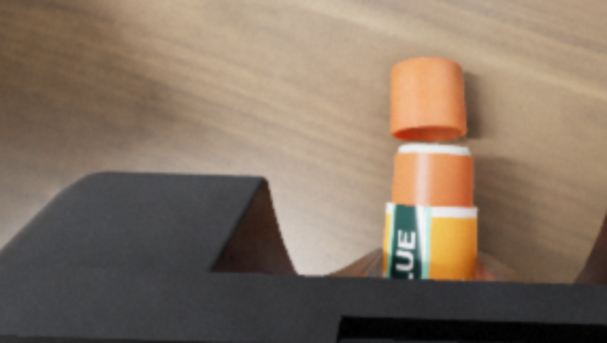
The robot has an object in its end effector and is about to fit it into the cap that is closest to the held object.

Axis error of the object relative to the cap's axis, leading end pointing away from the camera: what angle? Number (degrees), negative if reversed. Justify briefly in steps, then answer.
If it were straight, the object would be seen about 80° from end-on
It's seen about 85° from end-on
Its back end leans 85 - 80 = 5° away from the camera, so its leading end points towards the camera
Final answer: -5
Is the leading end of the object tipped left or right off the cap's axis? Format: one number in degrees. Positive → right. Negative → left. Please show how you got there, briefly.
Leading end at (434,147)
30 mm back along its center line: (430,254)
If it were straight, that would be at (438,255)
The difference has a component of 8.7 px left
At about 3.43 px/mm, that's 8.7 / 3.43 = 2.5 mm
Its back end leans asin(2.5 / 30) = 5° that way, so its leading end points right
Final answer: 5
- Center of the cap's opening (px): (428,134)
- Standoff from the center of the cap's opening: 7.6 mm
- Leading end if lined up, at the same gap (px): (429,156)
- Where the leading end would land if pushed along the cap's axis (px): (433,123)
